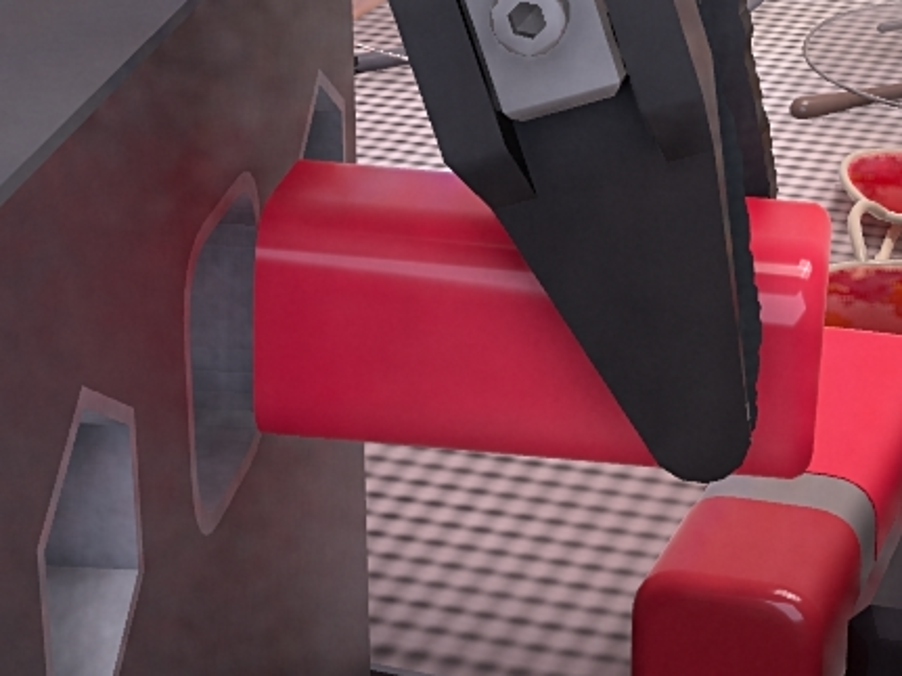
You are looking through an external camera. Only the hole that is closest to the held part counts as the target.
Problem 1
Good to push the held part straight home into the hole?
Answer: Not yet. Swing the held part's tail end 2.3 degrees up in the image, pivoting on its leading end. Move the held part 5 mm down in the image and 7 mm closer to the camera. Then push it straight in.

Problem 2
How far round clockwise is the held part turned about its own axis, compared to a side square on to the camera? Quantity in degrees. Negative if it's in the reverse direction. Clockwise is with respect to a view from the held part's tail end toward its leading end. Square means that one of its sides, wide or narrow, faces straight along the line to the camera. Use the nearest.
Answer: -20.5

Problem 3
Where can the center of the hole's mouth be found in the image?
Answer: (228, 349)

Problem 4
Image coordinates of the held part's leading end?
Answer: (282, 293)

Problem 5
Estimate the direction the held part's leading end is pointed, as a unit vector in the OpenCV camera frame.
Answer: [-1.00, -0.09, 0.04]

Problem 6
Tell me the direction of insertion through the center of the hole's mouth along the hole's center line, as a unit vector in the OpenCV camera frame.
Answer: [-1.00, -0.04, 0.05]

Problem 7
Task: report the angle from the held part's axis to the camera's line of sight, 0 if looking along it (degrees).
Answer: 78.2 degrees

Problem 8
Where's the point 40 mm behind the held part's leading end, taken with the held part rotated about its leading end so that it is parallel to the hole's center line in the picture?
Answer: (752, 315)

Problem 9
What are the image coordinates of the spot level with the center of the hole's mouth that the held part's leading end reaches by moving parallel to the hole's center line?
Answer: (251, 292)
